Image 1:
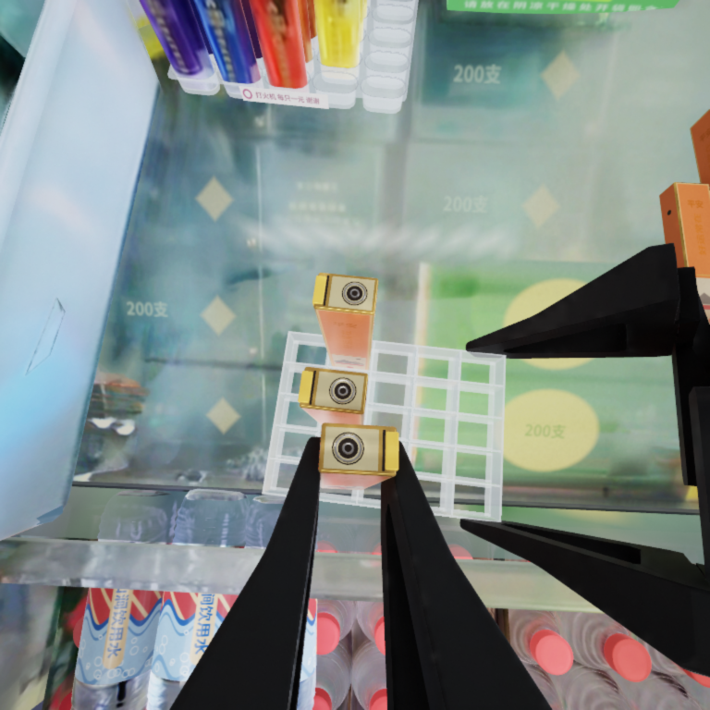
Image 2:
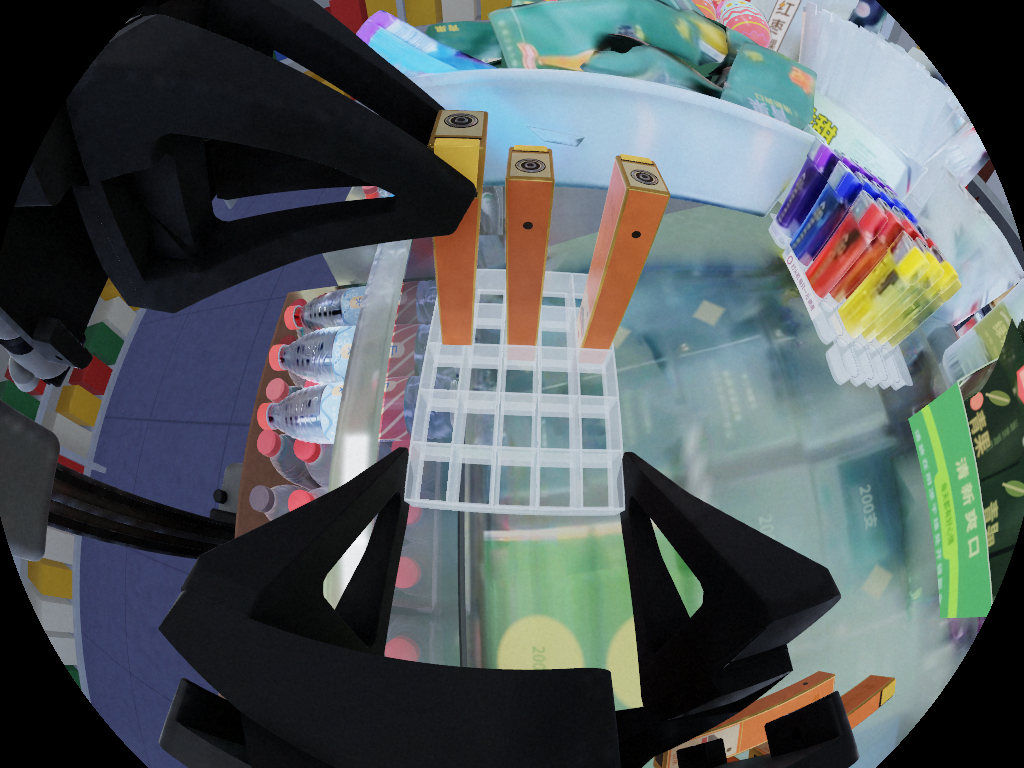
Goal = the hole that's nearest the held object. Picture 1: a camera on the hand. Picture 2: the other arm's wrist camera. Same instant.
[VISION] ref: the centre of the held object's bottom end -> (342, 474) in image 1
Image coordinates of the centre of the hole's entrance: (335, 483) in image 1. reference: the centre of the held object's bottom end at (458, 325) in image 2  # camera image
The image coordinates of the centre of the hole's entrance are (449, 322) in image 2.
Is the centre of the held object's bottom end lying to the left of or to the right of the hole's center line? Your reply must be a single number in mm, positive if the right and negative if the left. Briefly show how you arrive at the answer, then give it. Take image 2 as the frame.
Leading end at (458, 325), hole at (449, 322)
Gap along the axis ≈ 1.5 mm
Pushed straight in, it lands at (458, 327)
Its miss has a component of 7.8 px to the right
Scale that way ≈ 2.6 px/mm
Offset = 7.8 / 2.6 = 3.0 mm
=> 3.0
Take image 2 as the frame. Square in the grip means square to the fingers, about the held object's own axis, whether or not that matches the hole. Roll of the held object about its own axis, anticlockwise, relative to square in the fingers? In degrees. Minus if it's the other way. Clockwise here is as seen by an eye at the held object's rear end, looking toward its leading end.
-1
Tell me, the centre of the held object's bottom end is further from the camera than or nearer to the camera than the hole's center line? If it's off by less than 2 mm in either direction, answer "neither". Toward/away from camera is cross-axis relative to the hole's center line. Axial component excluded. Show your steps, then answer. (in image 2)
Leading end at (458, 325), hole at (449, 322)
Gap along the axis ≈ 1.5 mm
Pushed straight in, it lands at (458, 327)
Its miss has a component of 7.4 px nearer to the camera
Scale that way ≈ 2.07 px/mm
Offset = 7.4 / 2.07 = 3.6 mm
=> Nearer
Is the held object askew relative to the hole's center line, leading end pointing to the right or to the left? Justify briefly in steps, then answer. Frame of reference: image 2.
Leading end at (458, 325)
50 mm back along its center line: (457, 228)
If it were straight, that would be at (438, 219)
The difference has a component of 17.2 px to the right
At about 3.73 px/mm, that's 17.2 / 3.73 = 4.6 mm
Its rear end leans asin(4.6 / 50) = 5° that way, so its leading end points to the left
=> Left
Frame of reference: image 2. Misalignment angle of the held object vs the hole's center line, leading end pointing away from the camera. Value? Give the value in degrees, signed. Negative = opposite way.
6
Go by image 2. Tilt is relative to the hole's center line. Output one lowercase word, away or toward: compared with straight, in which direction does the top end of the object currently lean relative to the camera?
toward
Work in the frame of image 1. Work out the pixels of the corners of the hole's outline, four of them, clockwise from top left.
(315, 464), (359, 470), (355, 503), (310, 497)
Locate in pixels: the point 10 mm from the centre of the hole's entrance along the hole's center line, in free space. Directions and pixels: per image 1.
(333, 485)
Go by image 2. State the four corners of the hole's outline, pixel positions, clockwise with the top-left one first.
(436, 303), (468, 304), (463, 342), (429, 341)
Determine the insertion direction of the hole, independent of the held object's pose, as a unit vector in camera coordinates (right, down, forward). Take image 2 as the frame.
[0.00, 0.45, 0.89]
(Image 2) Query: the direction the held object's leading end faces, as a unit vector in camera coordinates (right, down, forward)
[-0.12, 0.38, 0.92]
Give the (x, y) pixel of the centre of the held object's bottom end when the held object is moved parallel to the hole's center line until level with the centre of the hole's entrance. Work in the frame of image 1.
(342, 474)
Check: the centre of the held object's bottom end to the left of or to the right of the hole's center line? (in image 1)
Right
